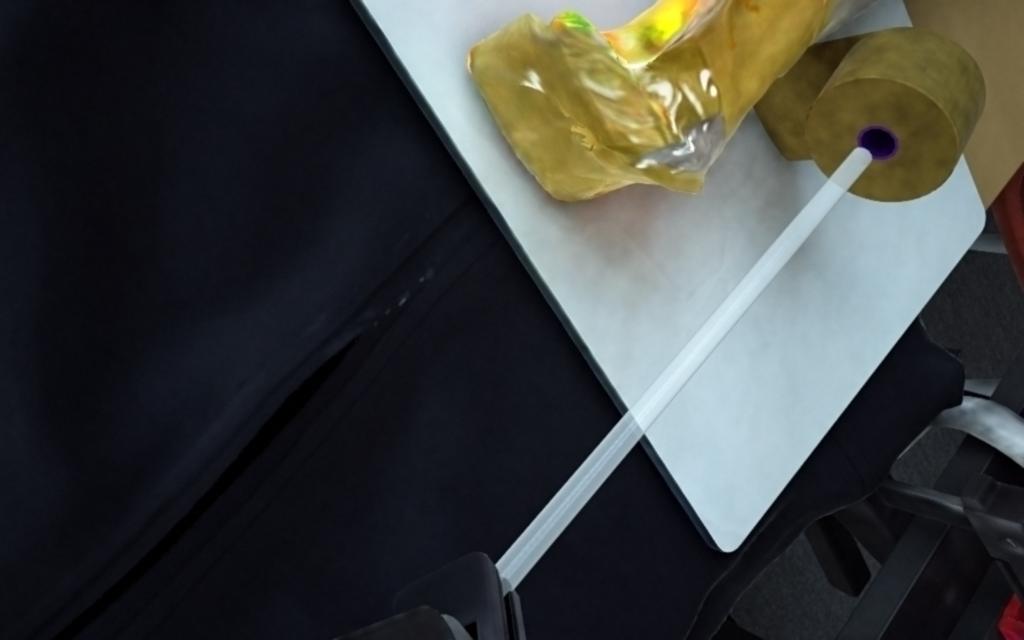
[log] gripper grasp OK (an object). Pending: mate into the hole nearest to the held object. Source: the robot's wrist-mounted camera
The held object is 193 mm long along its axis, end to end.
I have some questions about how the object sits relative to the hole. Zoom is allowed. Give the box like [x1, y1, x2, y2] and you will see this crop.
[780, 110, 900, 230]
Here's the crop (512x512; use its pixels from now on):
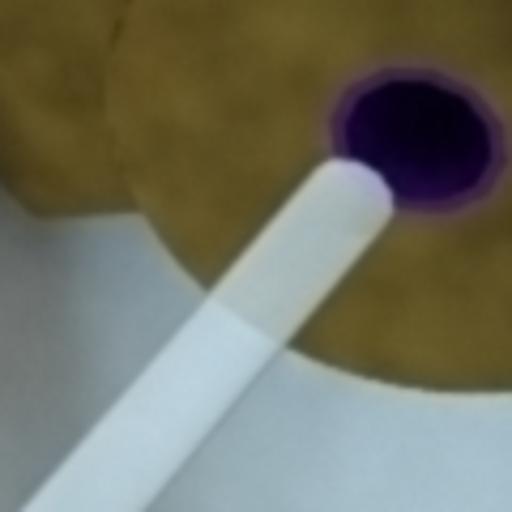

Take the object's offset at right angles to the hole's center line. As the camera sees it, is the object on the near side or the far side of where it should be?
the far side

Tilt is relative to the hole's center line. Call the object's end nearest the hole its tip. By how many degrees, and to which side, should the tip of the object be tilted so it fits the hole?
6° to the left

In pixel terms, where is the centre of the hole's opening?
(417, 141)

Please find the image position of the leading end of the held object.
(349, 198)

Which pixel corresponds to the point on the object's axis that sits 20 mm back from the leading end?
(209, 363)

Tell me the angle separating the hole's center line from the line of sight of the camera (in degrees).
39°

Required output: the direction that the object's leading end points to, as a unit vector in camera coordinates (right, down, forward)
[0.63, -0.61, 0.47]

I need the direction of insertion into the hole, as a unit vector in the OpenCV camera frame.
[0.54, -0.67, 0.50]

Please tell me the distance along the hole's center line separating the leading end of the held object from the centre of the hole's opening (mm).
6 mm

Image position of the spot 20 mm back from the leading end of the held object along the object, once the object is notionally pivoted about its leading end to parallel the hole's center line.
(240, 381)

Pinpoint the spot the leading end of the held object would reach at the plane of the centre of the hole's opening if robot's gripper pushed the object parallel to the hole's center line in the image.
(381, 145)
